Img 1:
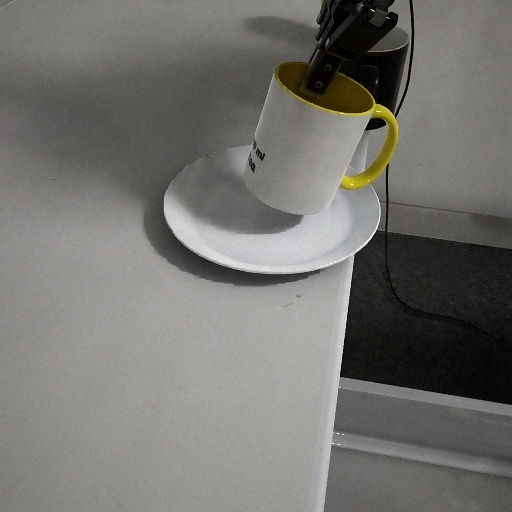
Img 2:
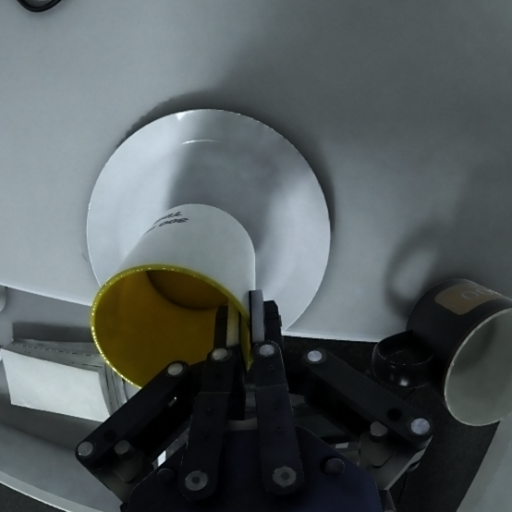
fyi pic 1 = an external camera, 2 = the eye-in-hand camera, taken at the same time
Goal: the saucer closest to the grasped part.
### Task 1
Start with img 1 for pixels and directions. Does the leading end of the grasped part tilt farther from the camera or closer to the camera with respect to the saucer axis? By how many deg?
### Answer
Closer, 2°
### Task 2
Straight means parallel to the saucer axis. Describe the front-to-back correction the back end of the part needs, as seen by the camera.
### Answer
Leaning toward the camera
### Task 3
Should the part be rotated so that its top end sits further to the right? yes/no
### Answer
no
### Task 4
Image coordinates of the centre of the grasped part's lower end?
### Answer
[287, 187]
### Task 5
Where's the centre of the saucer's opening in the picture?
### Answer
[272, 199]
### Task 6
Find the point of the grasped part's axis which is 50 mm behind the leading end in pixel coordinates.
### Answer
[306, 137]
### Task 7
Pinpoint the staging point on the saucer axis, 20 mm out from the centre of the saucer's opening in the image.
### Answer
[273, 180]
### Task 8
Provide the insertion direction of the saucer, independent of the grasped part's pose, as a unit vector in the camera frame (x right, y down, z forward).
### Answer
[-0.02, 0.75, 0.66]
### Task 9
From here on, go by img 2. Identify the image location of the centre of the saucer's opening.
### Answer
[201, 237]
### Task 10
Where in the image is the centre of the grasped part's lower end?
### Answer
[198, 257]
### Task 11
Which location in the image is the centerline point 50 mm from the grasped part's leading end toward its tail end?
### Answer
[185, 294]
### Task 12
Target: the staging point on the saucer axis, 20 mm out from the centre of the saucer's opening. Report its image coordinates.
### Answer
[195, 241]
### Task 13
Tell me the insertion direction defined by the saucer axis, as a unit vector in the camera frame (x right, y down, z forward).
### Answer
[0.04, -0.08, 1.00]
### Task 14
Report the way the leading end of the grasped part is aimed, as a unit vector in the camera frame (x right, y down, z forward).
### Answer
[0.00, -0.34, 0.94]
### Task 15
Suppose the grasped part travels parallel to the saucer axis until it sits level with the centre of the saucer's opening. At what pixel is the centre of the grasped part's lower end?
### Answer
[201, 254]
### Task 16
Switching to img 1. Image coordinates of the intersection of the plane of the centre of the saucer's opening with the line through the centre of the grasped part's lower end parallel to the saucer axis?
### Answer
[286, 200]
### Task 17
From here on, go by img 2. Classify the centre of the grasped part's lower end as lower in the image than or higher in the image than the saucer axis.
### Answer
Lower
